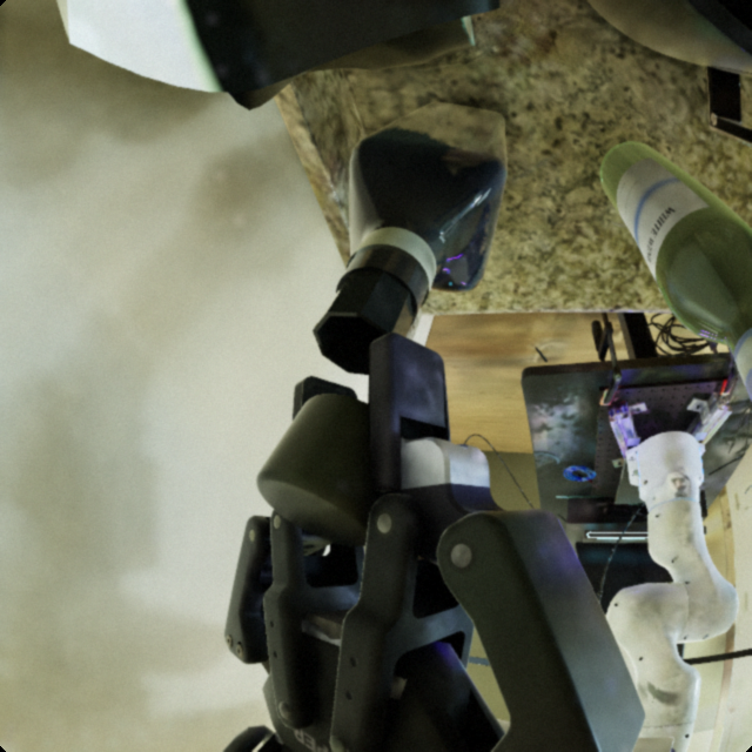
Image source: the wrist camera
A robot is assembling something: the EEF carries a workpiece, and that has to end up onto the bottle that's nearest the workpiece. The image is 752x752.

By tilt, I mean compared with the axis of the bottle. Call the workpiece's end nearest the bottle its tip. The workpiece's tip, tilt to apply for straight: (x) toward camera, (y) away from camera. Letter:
x

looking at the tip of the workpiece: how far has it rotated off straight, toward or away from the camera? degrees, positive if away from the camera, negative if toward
+3.5°

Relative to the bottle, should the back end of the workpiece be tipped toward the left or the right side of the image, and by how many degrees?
Toward the right side, 4.9 degrees

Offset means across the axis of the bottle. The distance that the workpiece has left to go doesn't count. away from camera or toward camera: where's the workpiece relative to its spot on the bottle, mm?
away from camera, 6 mm

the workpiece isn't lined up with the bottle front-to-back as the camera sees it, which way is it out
back, away from the camera

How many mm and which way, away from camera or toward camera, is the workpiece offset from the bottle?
6 mm away from the camera.

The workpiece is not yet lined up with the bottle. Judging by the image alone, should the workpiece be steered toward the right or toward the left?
Toward the left
